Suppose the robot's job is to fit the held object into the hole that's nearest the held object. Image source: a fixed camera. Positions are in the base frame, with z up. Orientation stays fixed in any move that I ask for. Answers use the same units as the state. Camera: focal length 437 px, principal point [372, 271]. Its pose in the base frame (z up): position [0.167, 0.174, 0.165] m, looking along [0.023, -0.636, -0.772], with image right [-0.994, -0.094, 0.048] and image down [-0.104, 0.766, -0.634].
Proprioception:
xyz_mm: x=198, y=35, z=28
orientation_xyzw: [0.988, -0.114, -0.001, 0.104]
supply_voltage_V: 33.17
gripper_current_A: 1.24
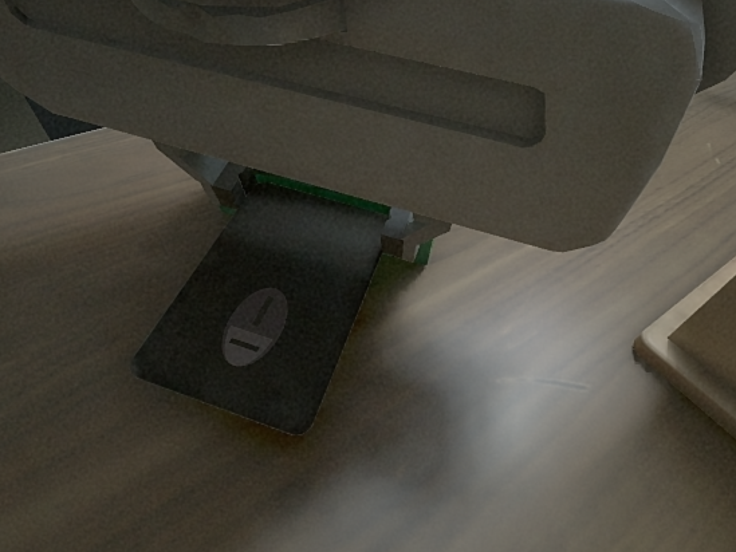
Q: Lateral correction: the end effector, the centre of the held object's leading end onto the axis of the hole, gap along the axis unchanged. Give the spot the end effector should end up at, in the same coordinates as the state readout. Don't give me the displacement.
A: x=200, y=35, z=24
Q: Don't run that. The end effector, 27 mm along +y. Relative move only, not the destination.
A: x=0, y=27, z=0
